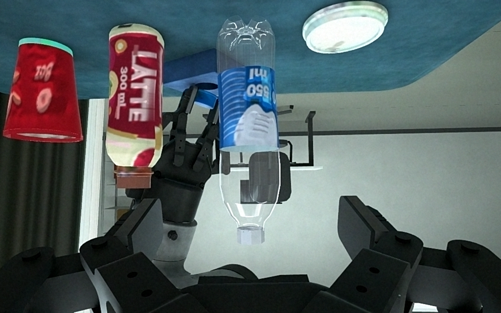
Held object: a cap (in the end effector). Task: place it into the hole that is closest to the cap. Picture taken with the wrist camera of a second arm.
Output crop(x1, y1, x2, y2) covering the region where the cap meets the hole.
crop(140, 60, 240, 160)
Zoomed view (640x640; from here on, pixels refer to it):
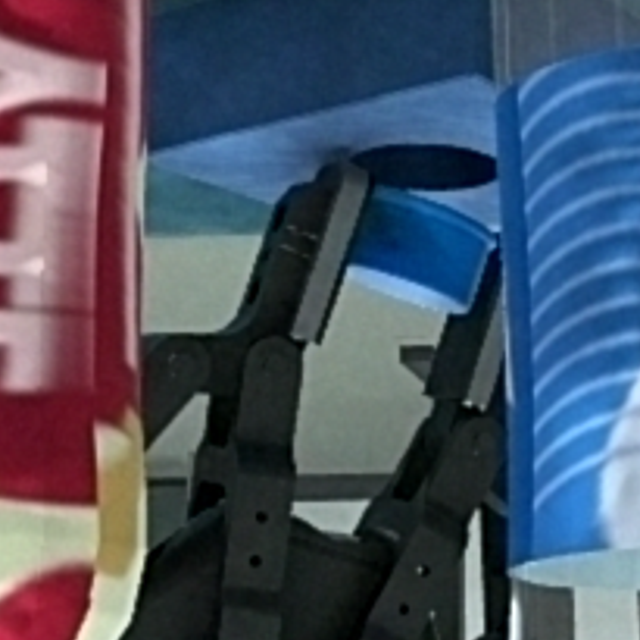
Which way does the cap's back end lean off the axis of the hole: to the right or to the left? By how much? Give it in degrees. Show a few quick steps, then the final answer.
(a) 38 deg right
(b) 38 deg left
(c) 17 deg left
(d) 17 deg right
Leading end at (426, 211)
10 mm back along its center line: (412, 255)
If it were straight, that would be at (426, 257)
The difference has a component of 14.4 px to the left
At about 4.73 px/mm, that's 14.4 / 4.73 = 3.0 mm
Its back end leans asin(3.0 / 10) = 17° that way, so its leading end points to the right
Answer: c
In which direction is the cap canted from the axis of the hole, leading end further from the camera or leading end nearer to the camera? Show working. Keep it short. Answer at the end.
If it were straight, the cap would be seen about 74° from end-on
It's seen about 78° from end-on
Its back end leans 78 - 74 = 4° further from the camera, so its leading end points nearer to the camera
Answer: Nearer
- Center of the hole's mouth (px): (426, 168)
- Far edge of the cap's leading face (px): (427, 228)
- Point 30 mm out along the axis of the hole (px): (426, 305)
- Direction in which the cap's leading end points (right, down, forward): [0.30, -0.95, 0.06]
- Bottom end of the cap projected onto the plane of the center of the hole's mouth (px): (426, 163)
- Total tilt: 18 deg
